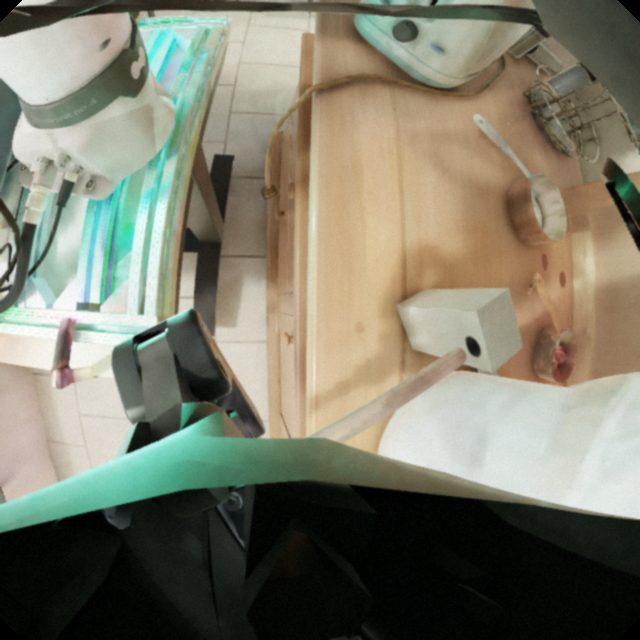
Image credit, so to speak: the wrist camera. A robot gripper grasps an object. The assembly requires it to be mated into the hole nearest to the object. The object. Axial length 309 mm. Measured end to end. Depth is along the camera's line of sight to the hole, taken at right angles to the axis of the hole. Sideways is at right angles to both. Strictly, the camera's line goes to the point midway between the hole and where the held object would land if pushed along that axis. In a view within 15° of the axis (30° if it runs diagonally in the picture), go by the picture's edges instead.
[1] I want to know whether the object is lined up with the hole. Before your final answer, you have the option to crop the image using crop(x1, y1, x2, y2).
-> crop(400, 300, 500, 400)
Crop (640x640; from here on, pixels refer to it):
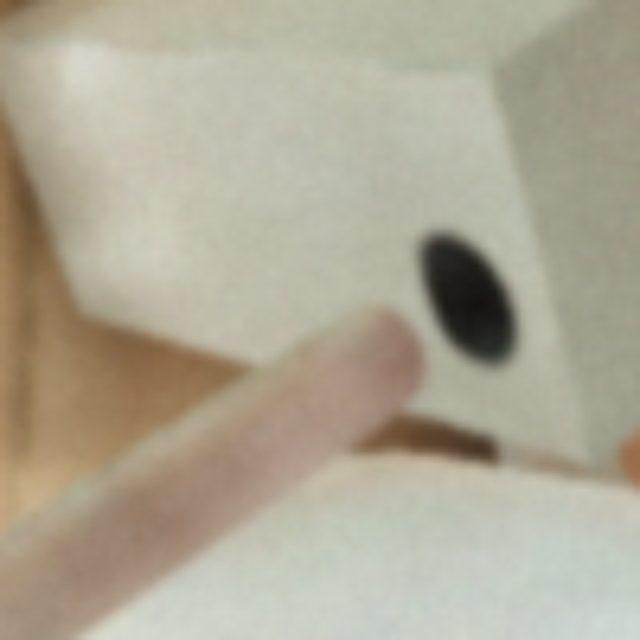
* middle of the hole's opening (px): (466, 299)
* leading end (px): (398, 342)
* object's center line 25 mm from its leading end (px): (226, 466)
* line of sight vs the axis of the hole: 56°
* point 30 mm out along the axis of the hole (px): (257, 449)
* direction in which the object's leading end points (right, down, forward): [0.87, -0.42, 0.27]
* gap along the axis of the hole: 9.8 mm
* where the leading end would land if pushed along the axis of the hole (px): (463, 294)
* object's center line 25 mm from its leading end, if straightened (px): (216, 469)
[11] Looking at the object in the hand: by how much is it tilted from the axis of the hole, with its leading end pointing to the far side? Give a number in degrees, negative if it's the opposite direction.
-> 4
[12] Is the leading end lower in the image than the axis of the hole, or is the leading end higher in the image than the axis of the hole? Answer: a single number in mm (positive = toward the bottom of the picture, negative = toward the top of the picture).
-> -0.6
